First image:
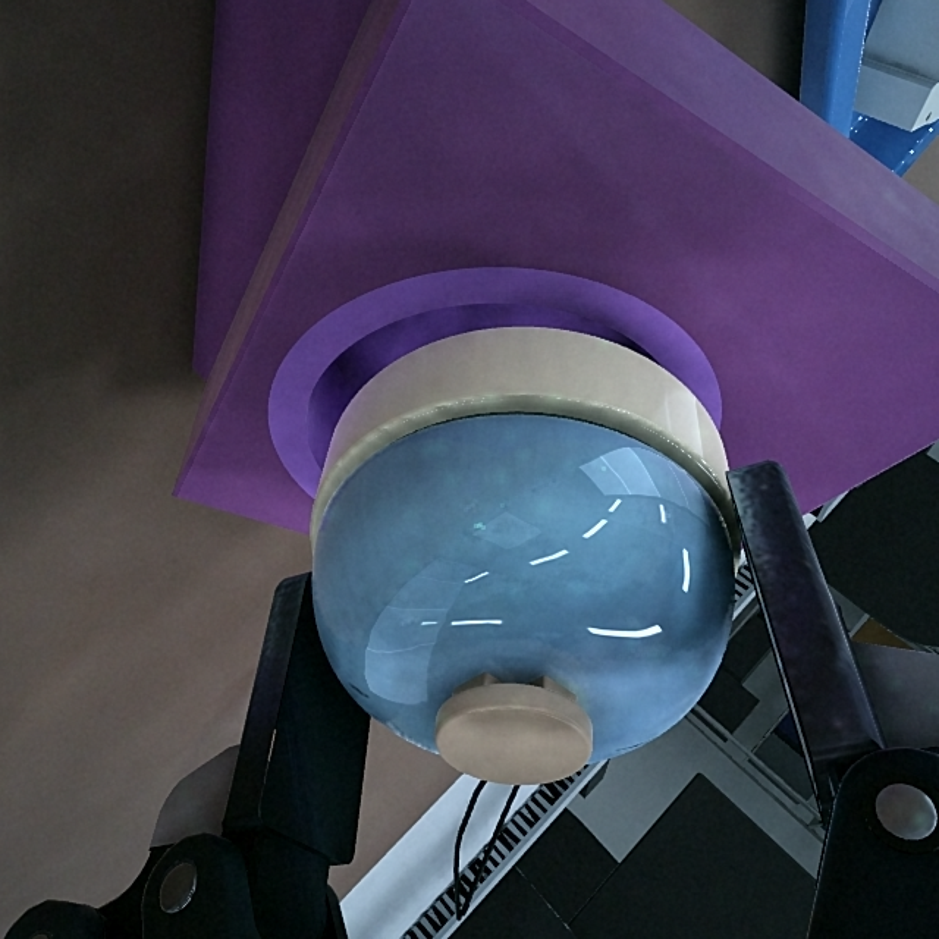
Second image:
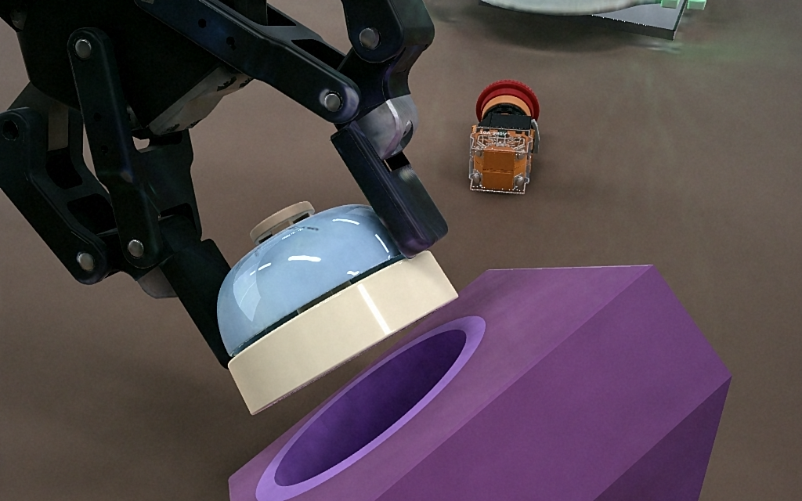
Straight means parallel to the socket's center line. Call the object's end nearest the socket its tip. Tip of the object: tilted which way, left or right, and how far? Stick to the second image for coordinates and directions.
8° to the left

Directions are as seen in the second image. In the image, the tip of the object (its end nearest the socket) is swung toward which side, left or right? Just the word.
left

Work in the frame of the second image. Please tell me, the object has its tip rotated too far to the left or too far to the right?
Too far to the left.

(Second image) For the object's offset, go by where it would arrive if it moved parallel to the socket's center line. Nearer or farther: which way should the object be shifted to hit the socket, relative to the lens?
Farther

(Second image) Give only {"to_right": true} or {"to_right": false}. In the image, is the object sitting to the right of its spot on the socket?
{"to_right": true}

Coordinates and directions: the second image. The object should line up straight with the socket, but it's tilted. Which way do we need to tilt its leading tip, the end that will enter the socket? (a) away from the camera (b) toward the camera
a
